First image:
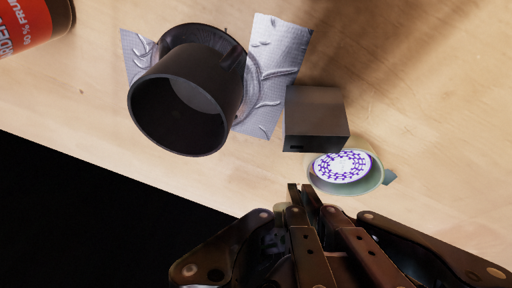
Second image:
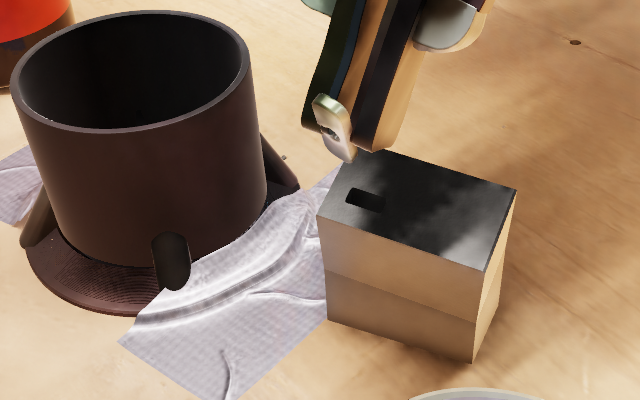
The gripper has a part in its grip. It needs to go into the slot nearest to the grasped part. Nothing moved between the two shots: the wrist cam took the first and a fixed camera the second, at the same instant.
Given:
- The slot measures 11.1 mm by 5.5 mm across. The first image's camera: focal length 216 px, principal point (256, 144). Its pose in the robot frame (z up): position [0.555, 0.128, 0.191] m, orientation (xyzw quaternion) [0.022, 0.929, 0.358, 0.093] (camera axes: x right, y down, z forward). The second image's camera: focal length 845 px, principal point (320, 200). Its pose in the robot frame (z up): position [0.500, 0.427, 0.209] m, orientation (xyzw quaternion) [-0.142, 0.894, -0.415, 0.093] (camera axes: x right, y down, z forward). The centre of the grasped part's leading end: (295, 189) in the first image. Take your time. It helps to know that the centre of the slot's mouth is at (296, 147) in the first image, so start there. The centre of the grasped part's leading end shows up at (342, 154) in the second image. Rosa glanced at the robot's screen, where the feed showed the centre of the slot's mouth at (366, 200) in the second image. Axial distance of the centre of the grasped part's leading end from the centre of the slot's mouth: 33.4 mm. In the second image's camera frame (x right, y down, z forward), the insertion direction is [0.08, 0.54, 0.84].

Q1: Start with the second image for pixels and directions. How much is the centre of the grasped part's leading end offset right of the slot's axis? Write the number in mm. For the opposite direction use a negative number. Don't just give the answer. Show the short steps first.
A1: Leading end at (342, 154), slot at (366, 200)
Gap along the axis ≈ 33.4 mm
Pushed straight in, it lands at (349, 225)
Its miss has a component of 18.0 px left
Scale that way ≈ 3.58 px/mm
Offset = 18.0 / 3.58 = 5.0 mm
Final answer: -5.0
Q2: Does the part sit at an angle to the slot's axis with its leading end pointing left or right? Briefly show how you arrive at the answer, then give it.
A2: Leading end at (342, 154)
20 mm back along its center line: (332, 117)
If it were straight, that would be at (337, 102)
The difference has a component of 6.5 px left
At about 4.49 px/mm, that's 6.5 / 4.49 = 1.4 mm
Its rear end leans asin(1.4 / 20) = 4° that way, so its leading end points right
Final answer: right
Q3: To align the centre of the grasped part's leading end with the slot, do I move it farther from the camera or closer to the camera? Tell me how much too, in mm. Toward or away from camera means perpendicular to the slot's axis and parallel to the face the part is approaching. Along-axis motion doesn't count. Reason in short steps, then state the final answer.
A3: The second image: leading end at (342, 154), slot at (366, 200)
The first image: leading end at (295, 189), slot at (296, 147)
Let g be the gap along the axis, d the offset away from the second image's camera, and s the offset to the right in the second image
s ≈ -5.0 mm
In the second image it looks 11.5 mm out along the axis: 0.54 g + 0.84 d + 0.02 s = 11.5
In the first image it looks 33.4 mm out along the axis: 0.87 g - 0.47 d - 0.16 s = 33.4
Solving: g = 33.3 mm, d = -7.6 mm
Final answer: farther, 7.6 mm
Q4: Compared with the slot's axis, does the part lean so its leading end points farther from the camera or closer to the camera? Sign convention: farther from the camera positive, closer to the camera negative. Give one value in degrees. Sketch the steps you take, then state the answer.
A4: If it were straight, the part would be seen about 36° from end-on
It's seen about 25° from end-on
Its rear end leans 36 - 25 = 11° closer to the camera, so its leading end points farther from the camera
Final answer: 11
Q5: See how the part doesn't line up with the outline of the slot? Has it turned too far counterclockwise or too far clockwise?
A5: clockwise
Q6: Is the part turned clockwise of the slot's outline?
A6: Yes.
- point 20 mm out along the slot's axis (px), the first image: (297, 168)
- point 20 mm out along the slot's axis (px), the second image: (363, 159)
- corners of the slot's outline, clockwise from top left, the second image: (351, 186), (387, 198), (380, 214), (344, 202)
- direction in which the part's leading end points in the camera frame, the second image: [0.14, 0.36, 0.92]
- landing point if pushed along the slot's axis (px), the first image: (294, 152)
